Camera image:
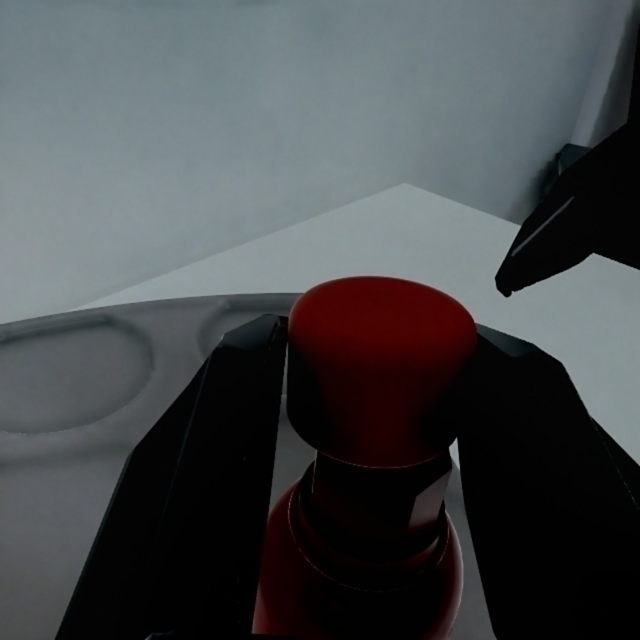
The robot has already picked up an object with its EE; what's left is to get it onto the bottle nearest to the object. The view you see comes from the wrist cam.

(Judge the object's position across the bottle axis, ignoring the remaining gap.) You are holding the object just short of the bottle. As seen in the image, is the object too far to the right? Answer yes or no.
No
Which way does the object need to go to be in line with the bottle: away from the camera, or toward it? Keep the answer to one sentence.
It needs to go toward the camera.
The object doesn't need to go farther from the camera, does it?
No, it doesn't.
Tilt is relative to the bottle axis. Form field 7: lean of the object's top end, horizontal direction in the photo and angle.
Left, 3.3°
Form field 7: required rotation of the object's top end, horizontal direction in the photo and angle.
Right, 3.3°
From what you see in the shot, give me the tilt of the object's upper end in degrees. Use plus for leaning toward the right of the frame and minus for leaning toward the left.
-3.3°
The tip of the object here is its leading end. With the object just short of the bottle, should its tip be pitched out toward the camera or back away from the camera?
Back away from the camera
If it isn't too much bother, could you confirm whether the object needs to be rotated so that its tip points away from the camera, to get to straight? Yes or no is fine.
Yes
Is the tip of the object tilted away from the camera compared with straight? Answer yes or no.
no
